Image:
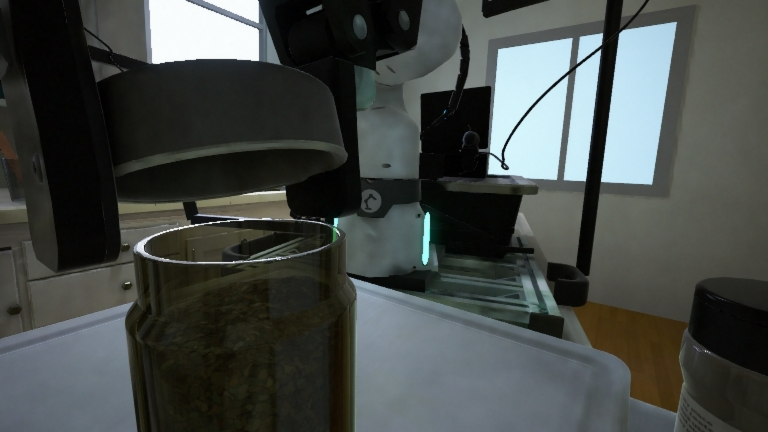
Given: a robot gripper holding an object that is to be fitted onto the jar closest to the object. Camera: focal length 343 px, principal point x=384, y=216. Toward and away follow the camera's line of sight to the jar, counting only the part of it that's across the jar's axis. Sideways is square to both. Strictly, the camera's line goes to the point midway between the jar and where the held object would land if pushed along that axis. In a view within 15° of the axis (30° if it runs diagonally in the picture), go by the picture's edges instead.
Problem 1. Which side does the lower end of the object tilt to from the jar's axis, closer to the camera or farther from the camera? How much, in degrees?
14° closer
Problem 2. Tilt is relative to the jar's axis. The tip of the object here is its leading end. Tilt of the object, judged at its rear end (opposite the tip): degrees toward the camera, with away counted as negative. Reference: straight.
-14°
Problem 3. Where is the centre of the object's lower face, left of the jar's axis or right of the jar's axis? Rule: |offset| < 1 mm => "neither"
left
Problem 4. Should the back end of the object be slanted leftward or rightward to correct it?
It should be slanted rightward.
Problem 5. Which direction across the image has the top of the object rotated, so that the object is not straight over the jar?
Left
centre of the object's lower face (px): x=235, y=180
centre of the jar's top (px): x=250, y=235
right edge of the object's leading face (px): x=344, y=164
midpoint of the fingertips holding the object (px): x=233, y=238
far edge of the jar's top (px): x=248, y=218
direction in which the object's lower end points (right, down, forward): [0.21, 0.98, 0.00]
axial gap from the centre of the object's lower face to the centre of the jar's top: 11 mm
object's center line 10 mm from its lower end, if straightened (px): x=232, y=128
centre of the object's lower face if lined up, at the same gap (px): x=247, y=180
